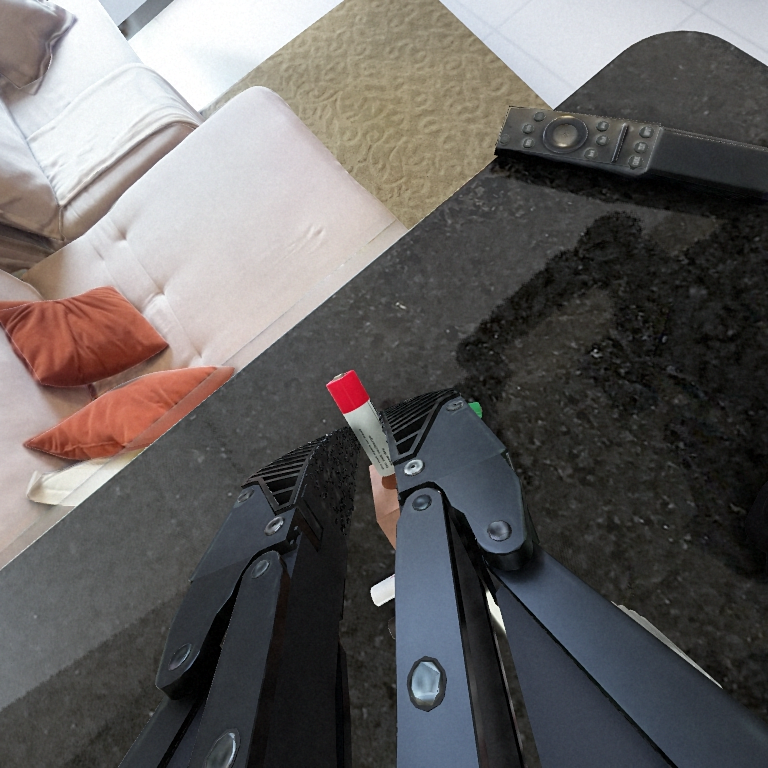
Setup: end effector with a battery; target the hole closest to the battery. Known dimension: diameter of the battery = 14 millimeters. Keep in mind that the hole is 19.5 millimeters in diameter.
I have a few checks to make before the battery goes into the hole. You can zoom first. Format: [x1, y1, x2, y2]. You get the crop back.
[300, 360, 460, 520]
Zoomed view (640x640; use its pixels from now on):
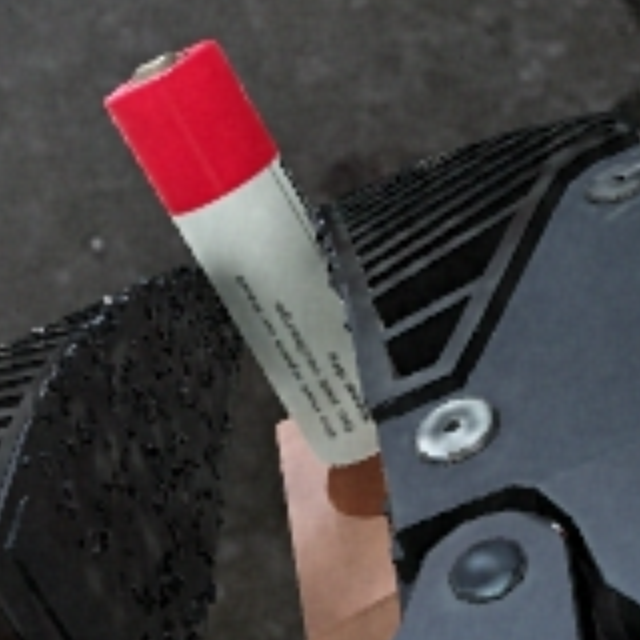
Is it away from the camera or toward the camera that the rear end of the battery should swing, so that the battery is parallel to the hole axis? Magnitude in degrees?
toward, 6°
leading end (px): (368, 427)
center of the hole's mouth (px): (399, 455)
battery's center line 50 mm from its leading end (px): (154, 63)
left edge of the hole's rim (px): (328, 499)
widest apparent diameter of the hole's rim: 166 px
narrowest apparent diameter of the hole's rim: 94 px
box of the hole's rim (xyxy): [325, 399, 475, 518]
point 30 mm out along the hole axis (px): (282, 250)
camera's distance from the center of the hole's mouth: 14.5 cm
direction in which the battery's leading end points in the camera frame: [0.48, 0.86, 0.18]
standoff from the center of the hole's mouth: 4.3 mm
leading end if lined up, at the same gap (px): (383, 427)
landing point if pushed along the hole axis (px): (384, 455)
